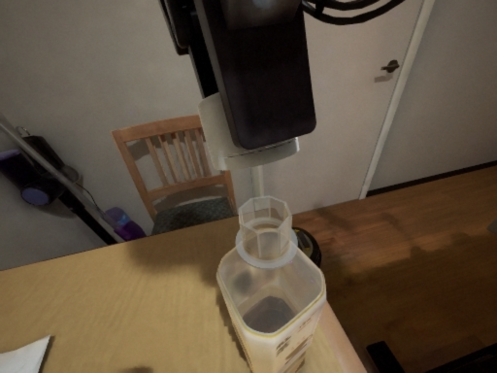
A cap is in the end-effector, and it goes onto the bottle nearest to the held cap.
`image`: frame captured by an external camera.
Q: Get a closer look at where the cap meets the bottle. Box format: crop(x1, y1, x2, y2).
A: crop(100, 130, 300, 330)
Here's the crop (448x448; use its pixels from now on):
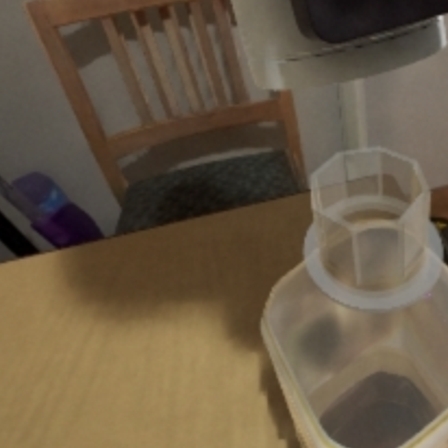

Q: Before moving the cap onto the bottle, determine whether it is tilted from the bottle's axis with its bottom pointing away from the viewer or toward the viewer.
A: toward

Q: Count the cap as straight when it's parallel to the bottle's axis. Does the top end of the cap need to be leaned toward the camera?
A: Yes

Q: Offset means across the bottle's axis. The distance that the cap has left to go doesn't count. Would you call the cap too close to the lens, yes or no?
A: Yes

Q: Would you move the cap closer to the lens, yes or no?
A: No

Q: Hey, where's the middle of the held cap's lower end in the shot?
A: [348, 60]

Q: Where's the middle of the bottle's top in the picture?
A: [367, 183]

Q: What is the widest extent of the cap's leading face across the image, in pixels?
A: 195

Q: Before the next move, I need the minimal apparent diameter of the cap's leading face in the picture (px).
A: 35

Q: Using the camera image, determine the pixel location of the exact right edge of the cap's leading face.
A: [444, 38]

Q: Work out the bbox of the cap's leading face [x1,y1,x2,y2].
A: [257, 36, 446, 92]

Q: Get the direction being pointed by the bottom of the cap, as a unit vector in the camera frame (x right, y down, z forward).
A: [0.23, 0.92, 0.32]

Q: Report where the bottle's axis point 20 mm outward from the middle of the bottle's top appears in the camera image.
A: [362, 102]

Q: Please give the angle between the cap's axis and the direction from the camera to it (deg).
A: 80

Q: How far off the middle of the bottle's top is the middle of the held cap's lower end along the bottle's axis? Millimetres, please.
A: 29.4 mm

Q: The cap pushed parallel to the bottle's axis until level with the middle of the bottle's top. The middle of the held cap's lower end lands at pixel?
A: [359, 191]

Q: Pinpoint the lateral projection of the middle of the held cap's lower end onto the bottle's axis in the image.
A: [359, 54]
